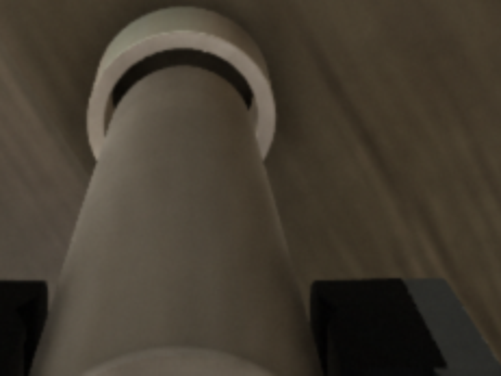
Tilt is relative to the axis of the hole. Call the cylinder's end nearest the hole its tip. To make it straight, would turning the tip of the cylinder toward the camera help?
Yes
